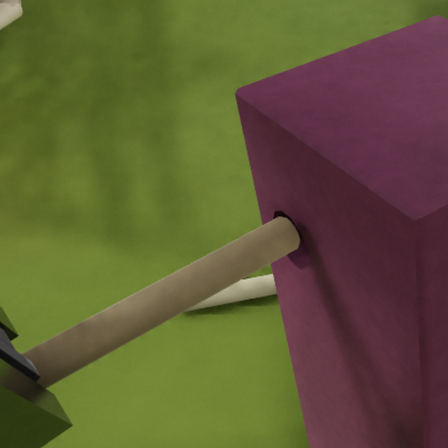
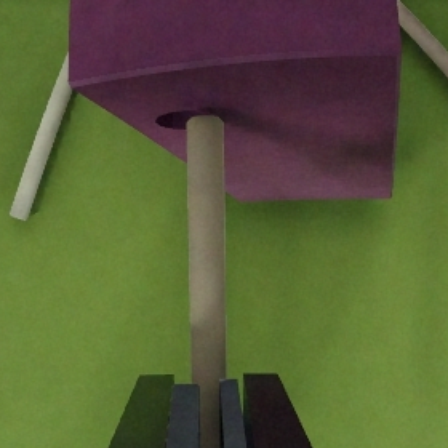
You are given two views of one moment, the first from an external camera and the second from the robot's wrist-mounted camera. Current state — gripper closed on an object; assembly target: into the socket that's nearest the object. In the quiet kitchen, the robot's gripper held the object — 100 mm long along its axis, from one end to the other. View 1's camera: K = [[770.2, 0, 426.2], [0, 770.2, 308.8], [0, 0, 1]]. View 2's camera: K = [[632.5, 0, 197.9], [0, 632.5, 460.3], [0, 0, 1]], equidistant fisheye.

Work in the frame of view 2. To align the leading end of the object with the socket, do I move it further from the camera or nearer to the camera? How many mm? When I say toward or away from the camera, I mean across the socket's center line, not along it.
4.7 mm further
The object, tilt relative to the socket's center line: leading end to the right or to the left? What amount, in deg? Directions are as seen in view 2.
0°
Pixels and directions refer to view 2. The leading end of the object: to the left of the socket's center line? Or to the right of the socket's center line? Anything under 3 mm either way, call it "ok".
ok
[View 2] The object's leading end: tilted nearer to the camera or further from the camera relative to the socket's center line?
Nearer
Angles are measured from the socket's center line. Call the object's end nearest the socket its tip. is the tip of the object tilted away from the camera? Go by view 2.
no
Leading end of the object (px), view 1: (292, 230)
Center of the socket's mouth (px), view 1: (291, 240)
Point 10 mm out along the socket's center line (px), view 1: (218, 276)
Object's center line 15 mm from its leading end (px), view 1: (174, 294)
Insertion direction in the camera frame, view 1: [0.77, -0.45, 0.45]
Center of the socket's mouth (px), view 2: (188, 120)
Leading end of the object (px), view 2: (204, 118)
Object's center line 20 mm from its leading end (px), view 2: (207, 287)
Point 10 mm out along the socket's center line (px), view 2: (189, 198)
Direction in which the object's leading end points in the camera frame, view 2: [-0.02, -0.95, -0.32]
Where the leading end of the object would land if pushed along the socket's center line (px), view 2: (204, 108)
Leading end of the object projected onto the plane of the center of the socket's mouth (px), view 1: (300, 226)
